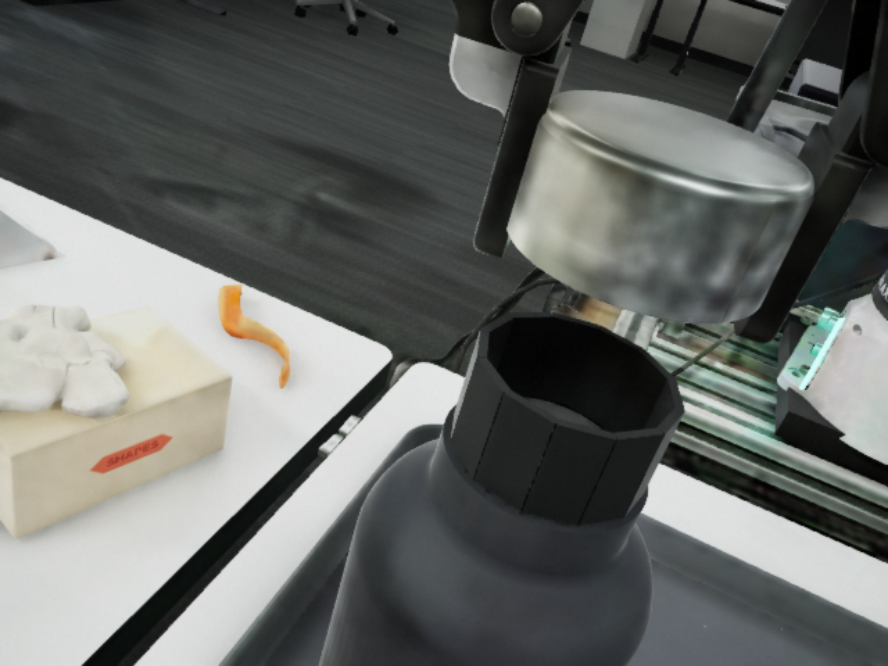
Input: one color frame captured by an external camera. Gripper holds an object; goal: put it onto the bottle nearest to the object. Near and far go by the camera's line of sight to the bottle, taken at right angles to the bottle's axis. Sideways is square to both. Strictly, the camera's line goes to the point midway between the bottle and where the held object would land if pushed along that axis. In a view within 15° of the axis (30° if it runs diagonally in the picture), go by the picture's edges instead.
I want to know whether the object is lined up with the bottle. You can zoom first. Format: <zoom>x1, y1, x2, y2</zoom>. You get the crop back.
<zoom>448, 70, 888, 510</zoom>
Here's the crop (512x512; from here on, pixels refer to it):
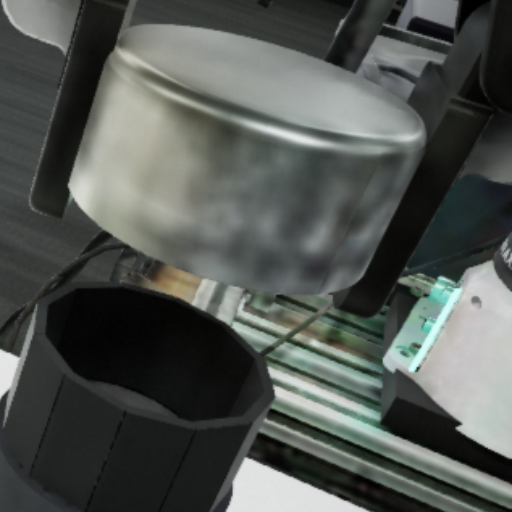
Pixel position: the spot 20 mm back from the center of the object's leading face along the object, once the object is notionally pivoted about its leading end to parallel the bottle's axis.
(261, 100)
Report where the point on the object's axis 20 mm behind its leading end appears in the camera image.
(257, 99)
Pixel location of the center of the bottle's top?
(154, 346)
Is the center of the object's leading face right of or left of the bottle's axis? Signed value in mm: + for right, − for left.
1.0
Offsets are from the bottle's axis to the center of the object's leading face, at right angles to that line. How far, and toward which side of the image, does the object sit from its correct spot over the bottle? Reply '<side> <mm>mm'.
right 1.0mm
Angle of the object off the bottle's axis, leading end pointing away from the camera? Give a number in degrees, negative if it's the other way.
1
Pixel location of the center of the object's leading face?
(214, 214)
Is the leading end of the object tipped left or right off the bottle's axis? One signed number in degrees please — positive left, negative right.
-1
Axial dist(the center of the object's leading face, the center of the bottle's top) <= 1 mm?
no
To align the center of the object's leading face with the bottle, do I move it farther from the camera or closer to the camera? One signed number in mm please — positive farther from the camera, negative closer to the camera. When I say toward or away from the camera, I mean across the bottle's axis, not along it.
-4.2
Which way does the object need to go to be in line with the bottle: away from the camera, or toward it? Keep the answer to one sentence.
It needs to go toward the camera.
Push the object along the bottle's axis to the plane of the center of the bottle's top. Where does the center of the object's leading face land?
(164, 338)
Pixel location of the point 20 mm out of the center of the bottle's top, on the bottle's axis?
(194, 248)
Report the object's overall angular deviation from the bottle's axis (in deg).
2°
